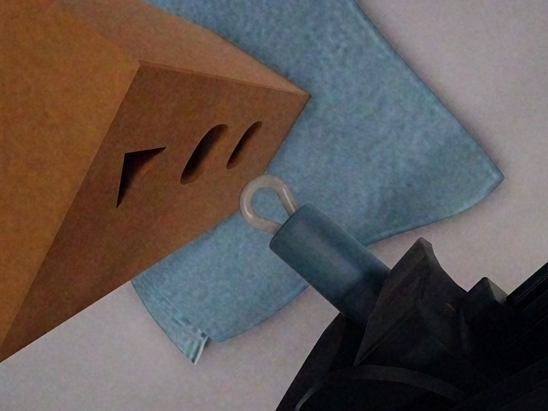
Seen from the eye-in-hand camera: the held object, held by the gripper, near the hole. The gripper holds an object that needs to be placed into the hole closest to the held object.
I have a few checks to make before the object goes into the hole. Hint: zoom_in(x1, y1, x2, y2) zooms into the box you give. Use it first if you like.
zoom_in(110, 90, 410, 390)
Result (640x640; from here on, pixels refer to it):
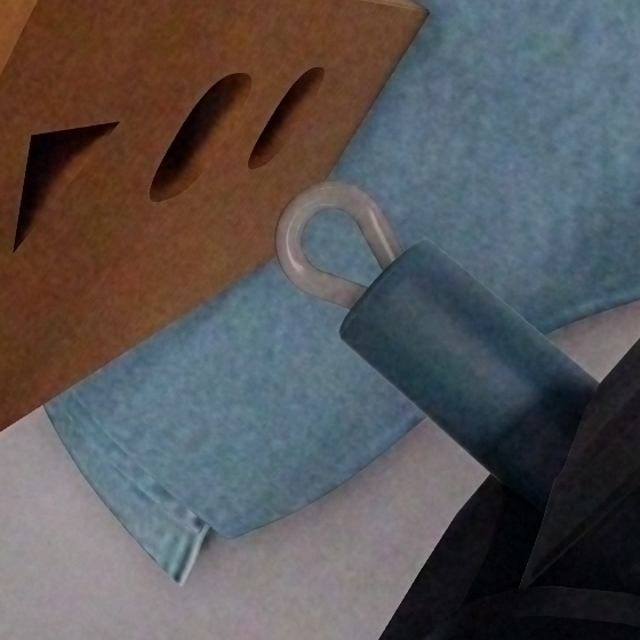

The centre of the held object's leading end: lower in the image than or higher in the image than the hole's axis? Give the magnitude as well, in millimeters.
0.6 mm lower

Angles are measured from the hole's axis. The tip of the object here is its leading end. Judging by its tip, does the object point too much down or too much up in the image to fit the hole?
up

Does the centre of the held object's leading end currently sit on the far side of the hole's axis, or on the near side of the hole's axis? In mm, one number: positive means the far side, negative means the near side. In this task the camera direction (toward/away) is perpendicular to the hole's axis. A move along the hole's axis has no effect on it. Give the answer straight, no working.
2.8

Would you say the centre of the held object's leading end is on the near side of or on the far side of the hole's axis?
far side
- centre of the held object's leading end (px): (287, 202)
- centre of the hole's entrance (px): (202, 137)
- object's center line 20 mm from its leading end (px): (432, 327)
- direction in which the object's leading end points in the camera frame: [-0.75, -0.65, 0.09]
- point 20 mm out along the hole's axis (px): (361, 246)
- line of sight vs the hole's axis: 74°

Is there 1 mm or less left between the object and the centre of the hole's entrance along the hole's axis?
no
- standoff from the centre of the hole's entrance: 10.7 mm
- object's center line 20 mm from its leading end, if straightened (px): (445, 310)
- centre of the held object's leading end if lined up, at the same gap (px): (287, 195)
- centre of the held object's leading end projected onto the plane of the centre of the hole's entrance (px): (205, 146)
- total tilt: 6°
